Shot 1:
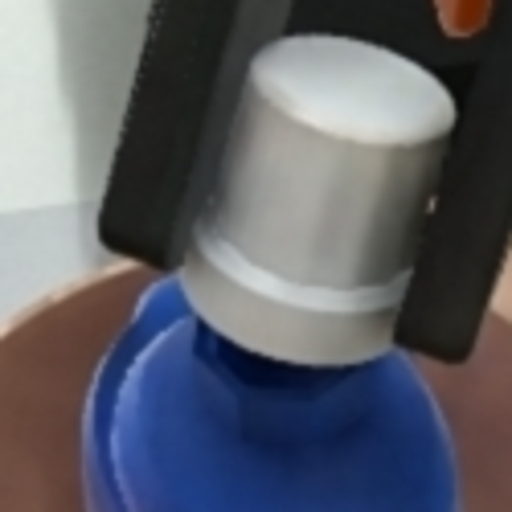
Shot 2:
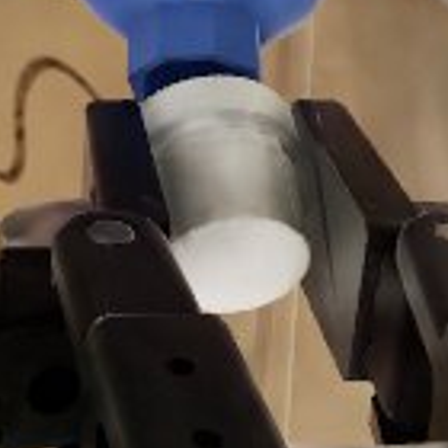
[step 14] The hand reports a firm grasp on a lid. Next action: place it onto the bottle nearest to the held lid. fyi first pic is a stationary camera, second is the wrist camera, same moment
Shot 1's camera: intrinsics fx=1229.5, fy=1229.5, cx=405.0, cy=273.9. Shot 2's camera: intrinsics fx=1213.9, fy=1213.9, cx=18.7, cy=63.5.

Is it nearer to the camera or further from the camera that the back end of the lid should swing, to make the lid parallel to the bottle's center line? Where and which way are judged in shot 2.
further
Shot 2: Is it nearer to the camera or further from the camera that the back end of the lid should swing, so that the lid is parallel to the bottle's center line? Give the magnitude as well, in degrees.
further, 18 deg
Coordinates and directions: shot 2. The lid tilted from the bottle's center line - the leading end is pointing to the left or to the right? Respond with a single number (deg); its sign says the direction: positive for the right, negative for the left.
-9
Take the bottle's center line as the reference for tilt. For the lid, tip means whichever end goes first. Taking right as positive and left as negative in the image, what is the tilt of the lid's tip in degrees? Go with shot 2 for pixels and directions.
-9°
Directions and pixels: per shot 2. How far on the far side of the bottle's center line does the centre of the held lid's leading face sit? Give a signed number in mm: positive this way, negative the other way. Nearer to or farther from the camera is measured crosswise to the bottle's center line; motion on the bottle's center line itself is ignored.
0.4
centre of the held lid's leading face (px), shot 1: (298, 287)
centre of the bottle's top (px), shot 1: (284, 326)
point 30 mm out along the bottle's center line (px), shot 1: (281, 125)
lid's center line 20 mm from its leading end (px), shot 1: (346, 117)
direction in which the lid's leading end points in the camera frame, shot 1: [-0.27, 0.79, 0.55]
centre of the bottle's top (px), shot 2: (194, 86)
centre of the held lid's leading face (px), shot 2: (205, 136)
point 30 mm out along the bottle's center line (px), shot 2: (191, 288)
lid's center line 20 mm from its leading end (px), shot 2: (229, 249)
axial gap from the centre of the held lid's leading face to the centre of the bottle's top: 7.7 mm
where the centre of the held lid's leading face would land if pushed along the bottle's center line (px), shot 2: (206, 88)
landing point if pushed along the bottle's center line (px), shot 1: (298, 331)
